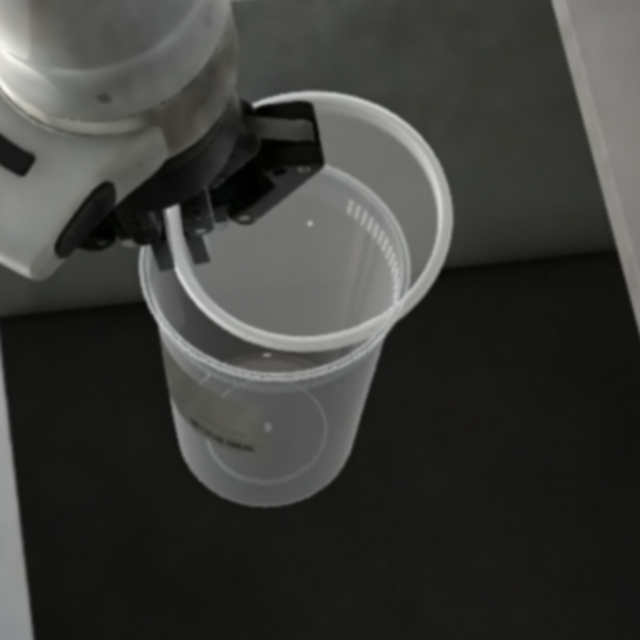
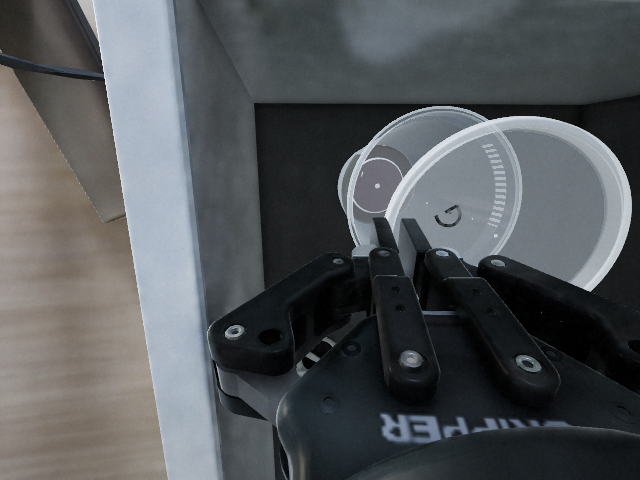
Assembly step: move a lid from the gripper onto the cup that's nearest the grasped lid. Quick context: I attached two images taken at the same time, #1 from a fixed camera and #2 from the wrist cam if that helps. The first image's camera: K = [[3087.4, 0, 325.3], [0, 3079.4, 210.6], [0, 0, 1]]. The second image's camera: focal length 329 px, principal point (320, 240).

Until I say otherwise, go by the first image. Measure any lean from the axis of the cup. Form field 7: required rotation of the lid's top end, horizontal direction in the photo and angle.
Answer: Right, 6°

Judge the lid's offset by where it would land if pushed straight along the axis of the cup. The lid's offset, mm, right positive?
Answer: 13.8 mm

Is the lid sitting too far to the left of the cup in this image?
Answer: No

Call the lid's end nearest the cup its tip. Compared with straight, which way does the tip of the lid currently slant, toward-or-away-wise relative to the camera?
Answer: Away from the camera

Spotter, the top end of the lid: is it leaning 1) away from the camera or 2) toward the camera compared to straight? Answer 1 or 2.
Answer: 2

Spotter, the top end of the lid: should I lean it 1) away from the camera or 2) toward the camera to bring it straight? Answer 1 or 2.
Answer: 1

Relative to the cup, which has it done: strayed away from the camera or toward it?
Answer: toward

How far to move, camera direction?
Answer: 8.5 mm away from the camera.

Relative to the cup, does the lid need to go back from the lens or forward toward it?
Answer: Back from the lens, 8.5 mm.
